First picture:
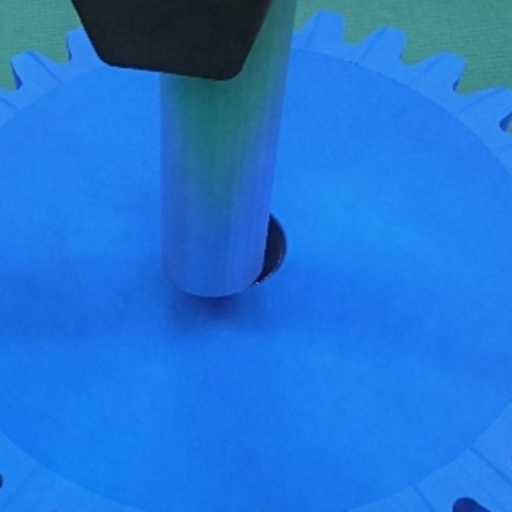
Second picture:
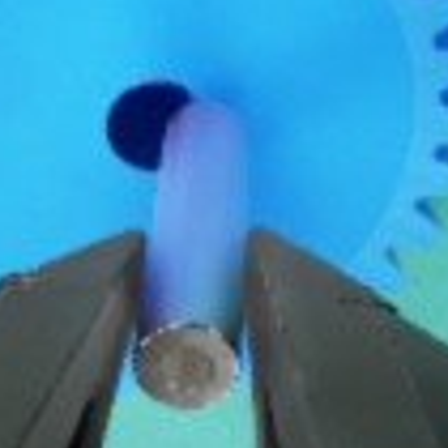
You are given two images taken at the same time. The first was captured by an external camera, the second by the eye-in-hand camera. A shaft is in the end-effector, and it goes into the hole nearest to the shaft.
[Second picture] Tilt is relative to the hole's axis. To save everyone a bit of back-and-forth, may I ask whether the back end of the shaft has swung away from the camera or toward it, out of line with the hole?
Away

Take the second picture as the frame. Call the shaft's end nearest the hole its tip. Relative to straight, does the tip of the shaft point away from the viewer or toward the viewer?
toward

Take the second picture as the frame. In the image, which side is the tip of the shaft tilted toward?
Right

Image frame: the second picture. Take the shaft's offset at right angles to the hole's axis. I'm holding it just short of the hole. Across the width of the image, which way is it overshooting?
To the right.

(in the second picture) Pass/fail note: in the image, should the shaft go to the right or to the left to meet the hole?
To the left

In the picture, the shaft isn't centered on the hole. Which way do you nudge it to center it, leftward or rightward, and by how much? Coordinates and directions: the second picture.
Leftward, 7 mm
